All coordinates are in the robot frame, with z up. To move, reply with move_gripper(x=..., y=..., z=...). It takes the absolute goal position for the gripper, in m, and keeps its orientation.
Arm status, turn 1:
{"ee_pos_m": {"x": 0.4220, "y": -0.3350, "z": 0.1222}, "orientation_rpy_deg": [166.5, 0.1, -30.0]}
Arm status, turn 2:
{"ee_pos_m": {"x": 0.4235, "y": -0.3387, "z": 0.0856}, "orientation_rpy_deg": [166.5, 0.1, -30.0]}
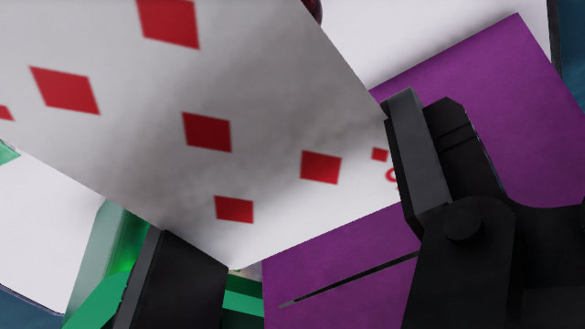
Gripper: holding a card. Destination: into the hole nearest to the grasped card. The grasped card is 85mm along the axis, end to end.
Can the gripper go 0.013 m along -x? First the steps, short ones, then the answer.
Now at {"x": 0.4235, "y": -0.3387, "z": 0.0856}
Move by {"x": -0.0130, "y": 0.0000, "z": 0.0000}
x: 0.4235 - 0.0130 = 0.4105
y: -0.3387 + 0.0000 = -0.3387
z: 0.0856 + 0.0000 = 0.0856
Final answer: move_gripper(x=0.4105, y=-0.3387, z=0.0856)
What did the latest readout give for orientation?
[166.5, 0.1, -30.0]
